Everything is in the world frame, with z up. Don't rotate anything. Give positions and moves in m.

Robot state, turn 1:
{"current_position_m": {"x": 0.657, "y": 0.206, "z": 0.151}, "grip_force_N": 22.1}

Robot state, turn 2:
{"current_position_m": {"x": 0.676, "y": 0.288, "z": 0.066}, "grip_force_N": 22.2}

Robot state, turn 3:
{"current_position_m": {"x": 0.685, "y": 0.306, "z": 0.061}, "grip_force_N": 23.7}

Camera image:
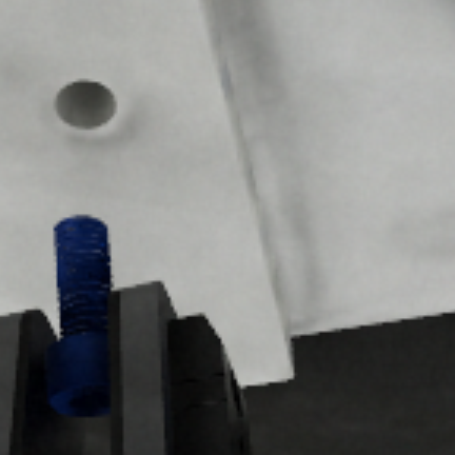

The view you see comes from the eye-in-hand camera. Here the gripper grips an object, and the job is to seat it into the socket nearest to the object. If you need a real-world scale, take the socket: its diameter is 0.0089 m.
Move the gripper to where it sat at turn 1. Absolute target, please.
{"x": 0.657, "y": 0.206, "z": 0.151}
